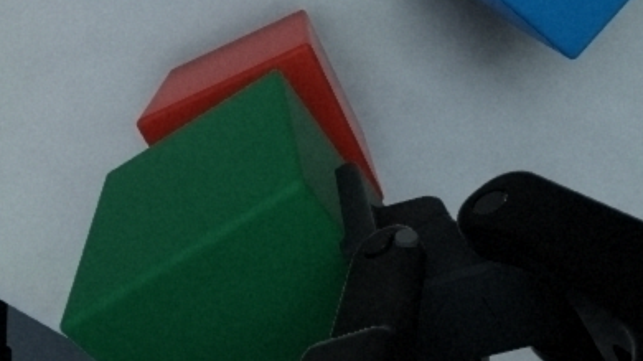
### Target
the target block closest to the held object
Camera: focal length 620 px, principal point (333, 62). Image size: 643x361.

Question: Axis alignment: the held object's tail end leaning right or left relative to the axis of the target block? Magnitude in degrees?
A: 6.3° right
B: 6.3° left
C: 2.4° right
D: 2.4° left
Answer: A
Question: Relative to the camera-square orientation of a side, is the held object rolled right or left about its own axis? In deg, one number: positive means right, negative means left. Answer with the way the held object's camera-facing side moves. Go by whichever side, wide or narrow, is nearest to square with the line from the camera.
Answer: -30.7
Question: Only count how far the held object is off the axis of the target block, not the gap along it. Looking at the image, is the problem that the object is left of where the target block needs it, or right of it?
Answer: It's left of it.
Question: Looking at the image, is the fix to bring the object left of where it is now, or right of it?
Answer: The fix is to bring it right.
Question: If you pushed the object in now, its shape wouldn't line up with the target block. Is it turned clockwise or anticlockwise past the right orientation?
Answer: It's turned anticlockwise past it.
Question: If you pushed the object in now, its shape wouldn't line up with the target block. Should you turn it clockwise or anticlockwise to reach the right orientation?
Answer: Turn it clockwise.
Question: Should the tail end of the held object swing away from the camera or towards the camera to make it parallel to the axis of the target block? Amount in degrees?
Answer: Towards, 6.4°
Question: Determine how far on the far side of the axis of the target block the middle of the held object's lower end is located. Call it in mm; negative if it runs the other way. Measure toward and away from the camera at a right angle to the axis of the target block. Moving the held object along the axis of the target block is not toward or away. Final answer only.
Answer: 5
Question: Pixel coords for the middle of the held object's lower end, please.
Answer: (246, 188)
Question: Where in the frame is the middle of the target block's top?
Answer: (263, 164)
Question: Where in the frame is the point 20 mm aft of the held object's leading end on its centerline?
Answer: (249, 237)
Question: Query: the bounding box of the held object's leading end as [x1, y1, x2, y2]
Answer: [104, 65, 374, 294]
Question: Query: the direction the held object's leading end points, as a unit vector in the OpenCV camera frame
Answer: [-0.16, -0.38, 0.91]
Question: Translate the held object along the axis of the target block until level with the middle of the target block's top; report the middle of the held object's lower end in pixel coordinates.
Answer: (247, 180)
